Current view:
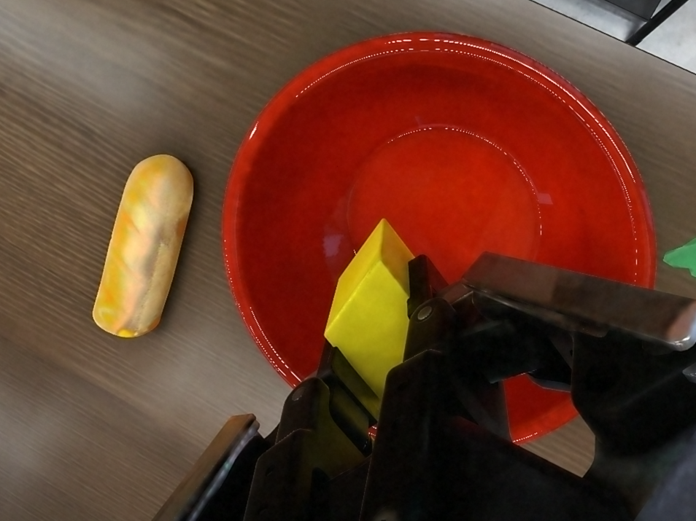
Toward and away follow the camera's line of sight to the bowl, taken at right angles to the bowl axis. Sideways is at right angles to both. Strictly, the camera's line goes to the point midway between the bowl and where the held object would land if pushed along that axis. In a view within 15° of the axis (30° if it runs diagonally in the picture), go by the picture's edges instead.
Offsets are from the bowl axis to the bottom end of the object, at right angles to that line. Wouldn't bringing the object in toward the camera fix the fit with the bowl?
Yes
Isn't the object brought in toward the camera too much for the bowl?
No
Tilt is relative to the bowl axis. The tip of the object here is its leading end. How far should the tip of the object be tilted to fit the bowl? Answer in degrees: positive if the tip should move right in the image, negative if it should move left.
+13°
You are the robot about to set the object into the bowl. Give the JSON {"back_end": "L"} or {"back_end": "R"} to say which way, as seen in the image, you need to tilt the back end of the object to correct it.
{"back_end": "L"}
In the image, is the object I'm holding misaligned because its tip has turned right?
No
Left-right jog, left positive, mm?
-2.0 mm
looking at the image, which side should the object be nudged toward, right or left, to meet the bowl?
right
